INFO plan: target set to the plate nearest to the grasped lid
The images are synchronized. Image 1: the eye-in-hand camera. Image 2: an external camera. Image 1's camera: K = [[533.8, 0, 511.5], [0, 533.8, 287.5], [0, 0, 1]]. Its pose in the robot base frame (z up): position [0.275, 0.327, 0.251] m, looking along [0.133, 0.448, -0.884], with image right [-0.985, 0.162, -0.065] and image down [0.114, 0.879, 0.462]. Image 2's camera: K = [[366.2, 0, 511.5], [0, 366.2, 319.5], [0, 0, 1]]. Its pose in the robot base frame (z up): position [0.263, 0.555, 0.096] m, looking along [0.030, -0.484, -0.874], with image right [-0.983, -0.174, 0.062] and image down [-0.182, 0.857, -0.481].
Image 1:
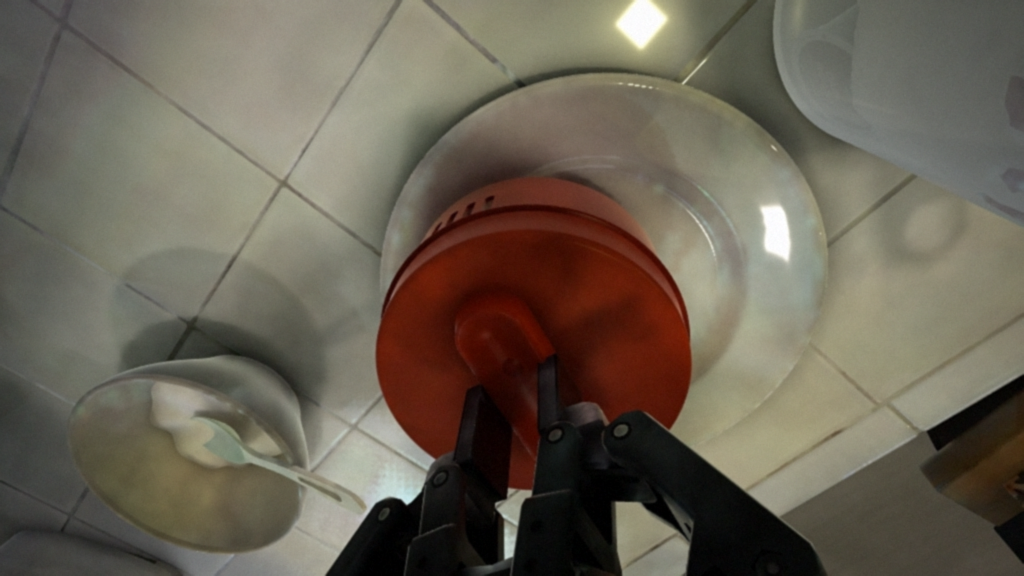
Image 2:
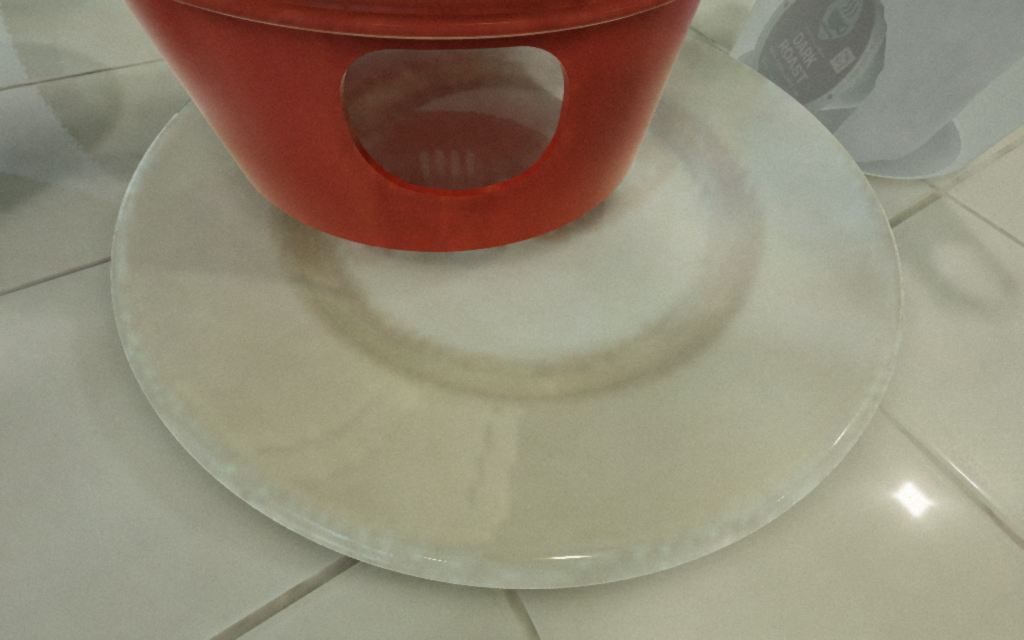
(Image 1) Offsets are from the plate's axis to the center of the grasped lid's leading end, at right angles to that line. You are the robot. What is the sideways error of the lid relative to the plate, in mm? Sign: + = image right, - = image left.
-27.4 mm
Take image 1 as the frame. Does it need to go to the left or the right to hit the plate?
right
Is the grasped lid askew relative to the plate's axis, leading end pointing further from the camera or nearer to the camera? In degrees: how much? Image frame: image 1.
0°
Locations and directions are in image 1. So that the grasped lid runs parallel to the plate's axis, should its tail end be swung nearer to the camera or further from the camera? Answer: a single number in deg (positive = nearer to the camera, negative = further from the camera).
0
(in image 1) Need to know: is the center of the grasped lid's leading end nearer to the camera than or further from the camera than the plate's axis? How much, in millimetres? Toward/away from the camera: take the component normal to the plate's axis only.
10.3 mm nearer
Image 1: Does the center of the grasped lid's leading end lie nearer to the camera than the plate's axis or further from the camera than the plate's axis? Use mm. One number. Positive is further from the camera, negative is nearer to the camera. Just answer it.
-10.3
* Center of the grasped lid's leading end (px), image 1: (535, 300)
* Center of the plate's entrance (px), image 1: (593, 311)
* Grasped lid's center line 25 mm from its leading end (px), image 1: (533, 328)
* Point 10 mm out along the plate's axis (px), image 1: (594, 322)
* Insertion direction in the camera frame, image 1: [0.07, -0.46, 0.88]
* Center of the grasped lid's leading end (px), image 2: (446, 99)
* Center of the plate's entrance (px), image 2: (524, 155)
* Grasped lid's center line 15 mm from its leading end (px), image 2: (440, 42)
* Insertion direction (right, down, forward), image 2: [-0.06, 0.48, 0.87]
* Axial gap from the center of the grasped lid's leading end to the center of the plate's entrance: 5.3 mm
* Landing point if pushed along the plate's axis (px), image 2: (447, 116)
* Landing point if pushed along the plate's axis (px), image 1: (535, 295)
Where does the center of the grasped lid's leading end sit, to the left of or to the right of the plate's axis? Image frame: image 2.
Left
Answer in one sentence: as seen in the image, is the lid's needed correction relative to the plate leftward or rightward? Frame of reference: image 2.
Its needed correction is rightward.
